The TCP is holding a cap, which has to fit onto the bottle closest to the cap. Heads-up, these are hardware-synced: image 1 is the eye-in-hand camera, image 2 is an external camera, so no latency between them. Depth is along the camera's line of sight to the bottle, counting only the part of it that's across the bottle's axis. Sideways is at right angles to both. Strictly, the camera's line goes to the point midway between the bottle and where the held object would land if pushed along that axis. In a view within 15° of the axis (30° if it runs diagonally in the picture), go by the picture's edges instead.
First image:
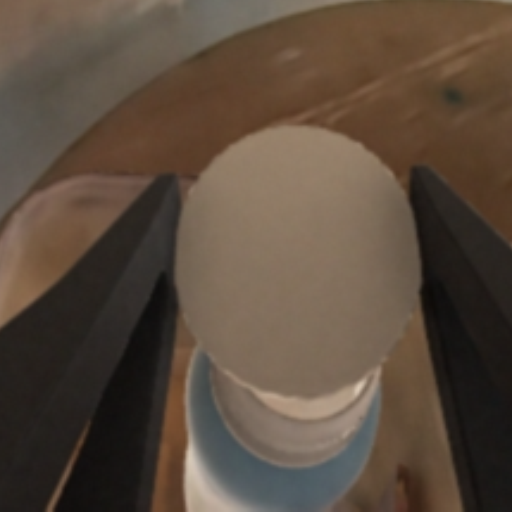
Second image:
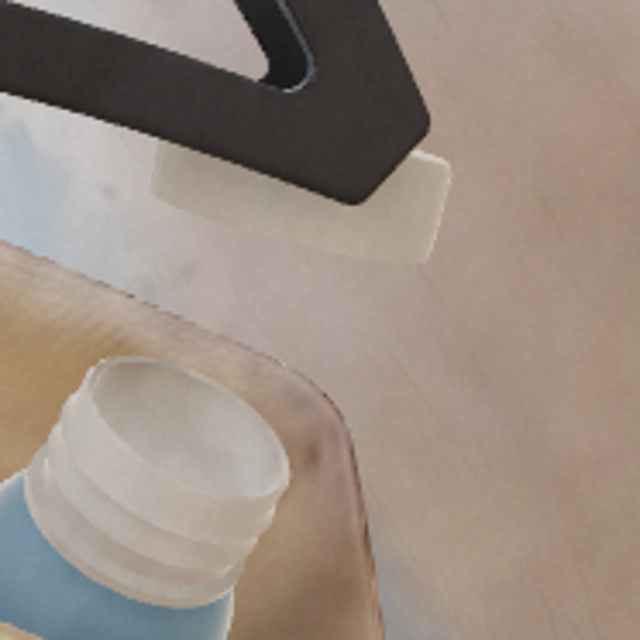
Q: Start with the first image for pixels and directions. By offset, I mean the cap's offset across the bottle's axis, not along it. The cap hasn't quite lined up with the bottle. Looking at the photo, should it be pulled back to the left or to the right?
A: It should be pulled back to the right.
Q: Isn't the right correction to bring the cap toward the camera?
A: No
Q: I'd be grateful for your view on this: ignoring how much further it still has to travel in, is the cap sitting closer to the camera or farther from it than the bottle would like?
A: closer
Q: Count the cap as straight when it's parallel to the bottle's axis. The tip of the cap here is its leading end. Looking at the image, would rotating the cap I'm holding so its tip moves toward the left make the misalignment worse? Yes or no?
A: No
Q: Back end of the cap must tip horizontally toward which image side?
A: Right
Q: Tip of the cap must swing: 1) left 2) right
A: 1
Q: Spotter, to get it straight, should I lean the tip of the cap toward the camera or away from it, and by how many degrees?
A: Toward the camera, 16°
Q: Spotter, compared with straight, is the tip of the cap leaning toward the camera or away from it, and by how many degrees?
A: Away from the camera, 16°
